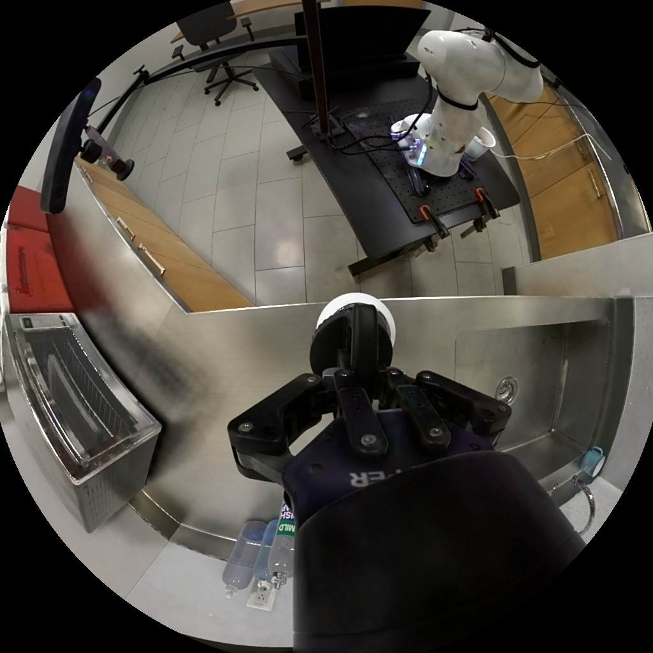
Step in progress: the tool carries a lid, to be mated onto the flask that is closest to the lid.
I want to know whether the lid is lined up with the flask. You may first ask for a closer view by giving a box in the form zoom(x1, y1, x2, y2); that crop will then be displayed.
zoom(280, 280, 450, 450)
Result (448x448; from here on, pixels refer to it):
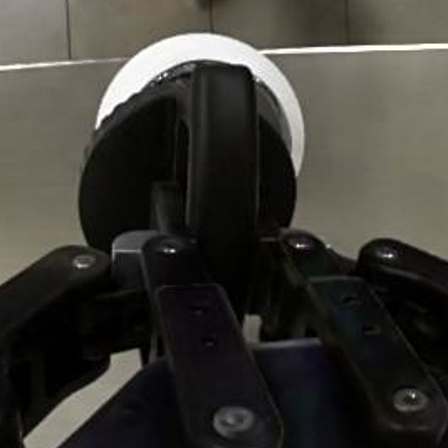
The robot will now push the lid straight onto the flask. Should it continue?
No. Swing the lid's back end 7° to the left and 9° toward the top of the picture, pivoting on its leading end. Move the lid 10.7 mm to the right and 10.4 mm toward the top of the picture. Then slide it straight on.
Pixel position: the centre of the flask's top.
(208, 146)
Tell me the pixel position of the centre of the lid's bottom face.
(180, 182)
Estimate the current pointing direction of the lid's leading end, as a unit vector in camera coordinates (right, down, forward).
[-0.07, -0.21, 0.98]
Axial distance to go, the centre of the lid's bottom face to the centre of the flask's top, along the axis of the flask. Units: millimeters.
Unclear from nearly end-on: roughly 12 to 36 mm. A side view would settle it.
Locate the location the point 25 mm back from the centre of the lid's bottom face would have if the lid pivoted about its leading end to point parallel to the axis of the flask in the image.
(184, 194)
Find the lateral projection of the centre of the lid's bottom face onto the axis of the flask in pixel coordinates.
(212, 151)
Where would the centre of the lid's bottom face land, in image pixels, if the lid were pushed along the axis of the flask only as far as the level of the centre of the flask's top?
(178, 174)
